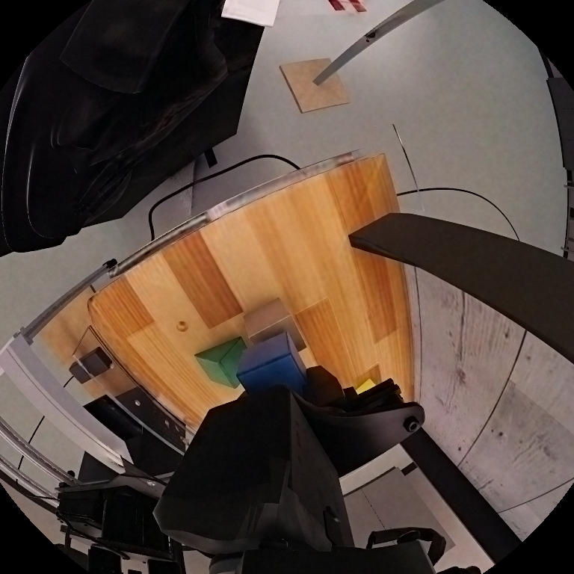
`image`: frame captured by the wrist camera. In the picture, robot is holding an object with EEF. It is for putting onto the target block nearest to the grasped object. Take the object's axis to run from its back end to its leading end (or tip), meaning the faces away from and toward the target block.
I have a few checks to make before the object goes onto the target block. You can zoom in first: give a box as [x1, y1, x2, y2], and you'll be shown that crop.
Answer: [180, 290, 350, 460]
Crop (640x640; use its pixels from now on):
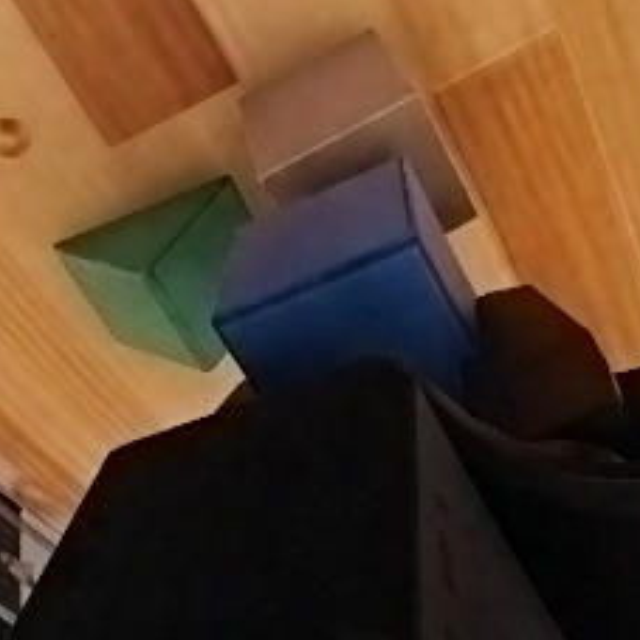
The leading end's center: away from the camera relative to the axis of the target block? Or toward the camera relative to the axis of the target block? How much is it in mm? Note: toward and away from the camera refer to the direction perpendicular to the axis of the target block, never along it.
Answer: Away, 15.1 mm
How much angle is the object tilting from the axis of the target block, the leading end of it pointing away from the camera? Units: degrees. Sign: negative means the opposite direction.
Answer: 14.9
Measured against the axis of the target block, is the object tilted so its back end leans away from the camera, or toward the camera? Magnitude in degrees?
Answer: Toward, 14.9°
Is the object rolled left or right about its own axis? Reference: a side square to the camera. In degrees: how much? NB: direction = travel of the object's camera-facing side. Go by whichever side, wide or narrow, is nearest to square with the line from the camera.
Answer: Left, 20.3°
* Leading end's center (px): (402, 342)
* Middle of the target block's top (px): (375, 201)
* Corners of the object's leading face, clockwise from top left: (233, 227), (403, 151), (550, 434), (401, 493)
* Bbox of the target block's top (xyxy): [254, 91, 483, 298]
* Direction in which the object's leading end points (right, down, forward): [-0.05, -0.17, 0.98]
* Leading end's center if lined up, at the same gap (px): (406, 265)
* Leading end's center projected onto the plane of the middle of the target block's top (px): (373, 275)
